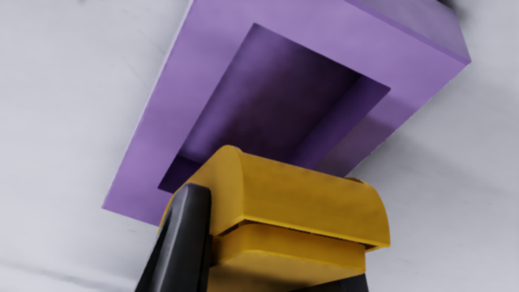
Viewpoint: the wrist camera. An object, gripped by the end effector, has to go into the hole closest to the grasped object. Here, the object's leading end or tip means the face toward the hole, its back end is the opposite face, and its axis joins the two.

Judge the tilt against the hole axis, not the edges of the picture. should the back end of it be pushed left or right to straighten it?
left
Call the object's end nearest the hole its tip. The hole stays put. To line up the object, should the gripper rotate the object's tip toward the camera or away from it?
Rotate the tip 16° away from the camera.
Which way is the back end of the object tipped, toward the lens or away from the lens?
Away from the lens
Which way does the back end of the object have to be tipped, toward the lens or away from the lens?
Toward the lens
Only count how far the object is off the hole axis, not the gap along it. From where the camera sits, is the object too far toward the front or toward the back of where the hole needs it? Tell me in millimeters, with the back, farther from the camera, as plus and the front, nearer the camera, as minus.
+7.0 mm
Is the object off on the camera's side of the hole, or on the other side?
the other side
